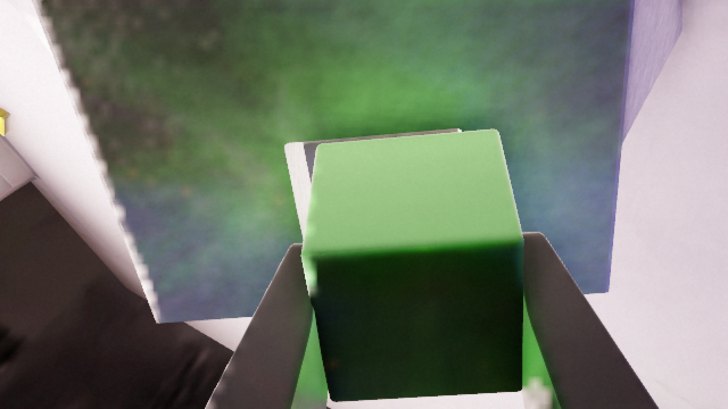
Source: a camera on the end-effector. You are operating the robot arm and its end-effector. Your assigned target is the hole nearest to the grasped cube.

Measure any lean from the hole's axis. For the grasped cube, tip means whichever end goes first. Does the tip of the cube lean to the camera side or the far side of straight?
It leans to the far side, by 2°.
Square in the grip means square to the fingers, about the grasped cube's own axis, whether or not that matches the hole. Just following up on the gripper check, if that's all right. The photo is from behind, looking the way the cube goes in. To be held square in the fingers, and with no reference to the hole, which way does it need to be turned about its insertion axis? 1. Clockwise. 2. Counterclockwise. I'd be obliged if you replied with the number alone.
1
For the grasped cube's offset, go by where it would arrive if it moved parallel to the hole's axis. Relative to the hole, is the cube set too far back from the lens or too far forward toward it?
Too far forward toward the lens, 3.1 mm.
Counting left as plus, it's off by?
-5.2 mm
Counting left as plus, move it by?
5.2 mm
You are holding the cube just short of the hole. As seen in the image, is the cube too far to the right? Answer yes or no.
Yes
